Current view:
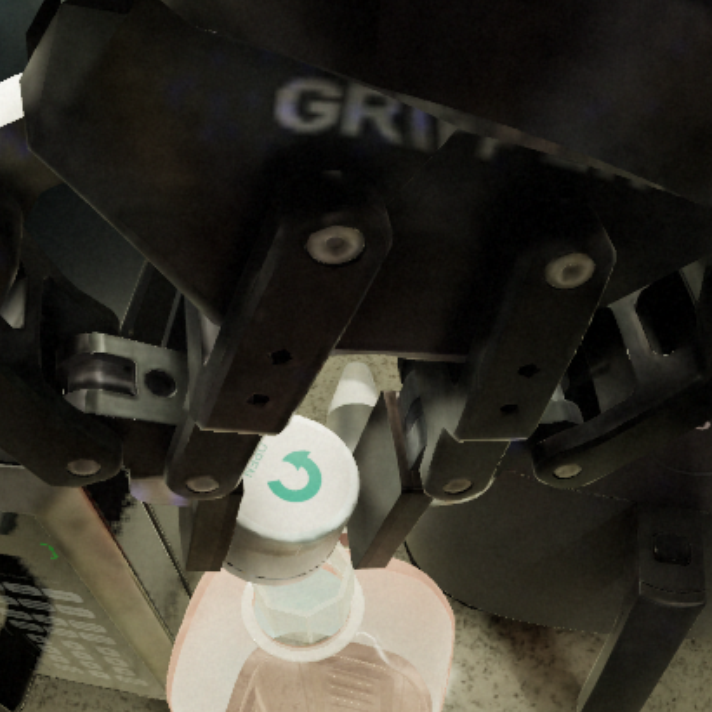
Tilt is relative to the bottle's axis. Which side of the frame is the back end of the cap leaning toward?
Right

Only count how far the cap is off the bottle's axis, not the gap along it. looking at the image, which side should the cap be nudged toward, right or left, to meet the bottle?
right

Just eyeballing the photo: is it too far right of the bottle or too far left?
It's too far left.

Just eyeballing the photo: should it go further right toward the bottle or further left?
It should go further right.

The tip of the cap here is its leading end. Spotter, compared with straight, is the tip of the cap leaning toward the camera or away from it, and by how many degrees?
Away from the camera, 7°

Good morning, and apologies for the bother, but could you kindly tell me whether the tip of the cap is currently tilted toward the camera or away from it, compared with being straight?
Away

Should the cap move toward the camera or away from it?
toward

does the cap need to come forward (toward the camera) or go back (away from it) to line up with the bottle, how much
forward, 3 mm
